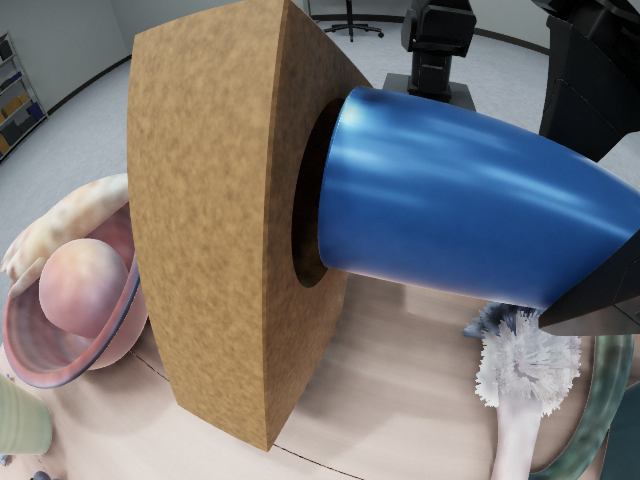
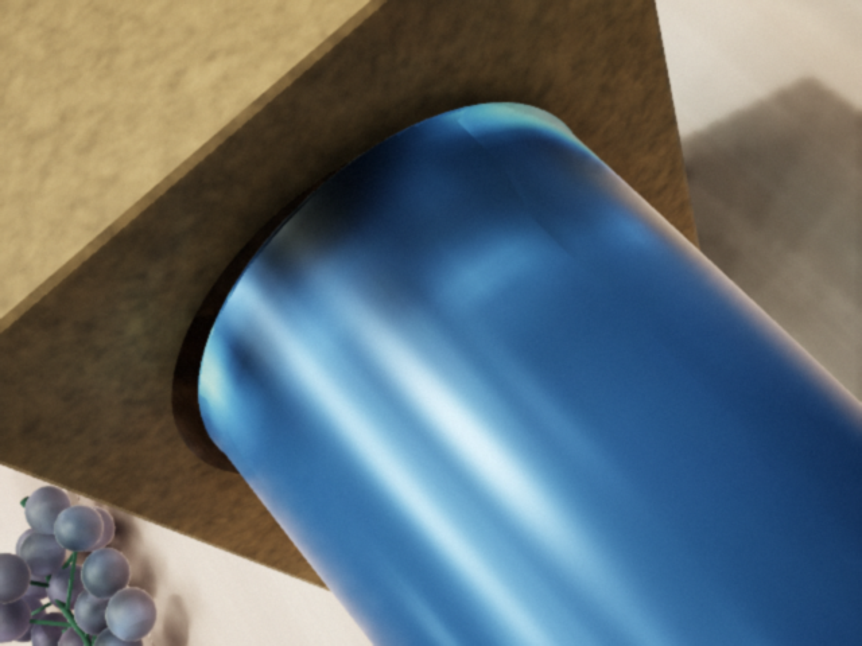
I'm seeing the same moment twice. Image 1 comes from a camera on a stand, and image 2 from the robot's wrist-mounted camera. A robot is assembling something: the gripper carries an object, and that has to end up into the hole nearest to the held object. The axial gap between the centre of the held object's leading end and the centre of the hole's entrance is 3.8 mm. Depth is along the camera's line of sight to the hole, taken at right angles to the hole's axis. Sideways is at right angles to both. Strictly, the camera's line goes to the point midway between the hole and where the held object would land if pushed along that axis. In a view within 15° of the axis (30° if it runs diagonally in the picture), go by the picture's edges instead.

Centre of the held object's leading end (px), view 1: (348, 177)
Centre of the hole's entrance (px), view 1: (332, 194)
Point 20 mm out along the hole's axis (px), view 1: (393, 206)
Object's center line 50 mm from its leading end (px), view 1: (497, 212)
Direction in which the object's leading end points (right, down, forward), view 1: [-0.94, -0.23, 0.25]
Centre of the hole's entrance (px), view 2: (379, 316)
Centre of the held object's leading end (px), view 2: (403, 298)
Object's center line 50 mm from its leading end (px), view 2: (677, 597)
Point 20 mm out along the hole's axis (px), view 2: (467, 418)
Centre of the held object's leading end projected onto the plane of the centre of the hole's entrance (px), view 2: (386, 279)
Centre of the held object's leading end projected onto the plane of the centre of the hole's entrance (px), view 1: (337, 175)
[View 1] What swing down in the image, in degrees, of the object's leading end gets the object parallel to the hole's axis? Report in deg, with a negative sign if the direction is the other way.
1
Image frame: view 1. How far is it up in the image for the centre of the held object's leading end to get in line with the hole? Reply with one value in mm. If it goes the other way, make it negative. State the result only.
-6
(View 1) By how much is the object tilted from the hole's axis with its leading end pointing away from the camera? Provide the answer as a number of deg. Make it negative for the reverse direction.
-1
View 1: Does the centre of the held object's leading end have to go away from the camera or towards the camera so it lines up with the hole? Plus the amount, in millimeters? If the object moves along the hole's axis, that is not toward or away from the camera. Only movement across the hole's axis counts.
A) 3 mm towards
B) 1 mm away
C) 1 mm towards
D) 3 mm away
A
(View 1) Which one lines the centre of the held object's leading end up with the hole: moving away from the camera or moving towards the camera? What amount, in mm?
Towards, 3 mm
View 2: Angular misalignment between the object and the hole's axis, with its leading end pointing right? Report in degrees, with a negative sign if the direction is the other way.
-1
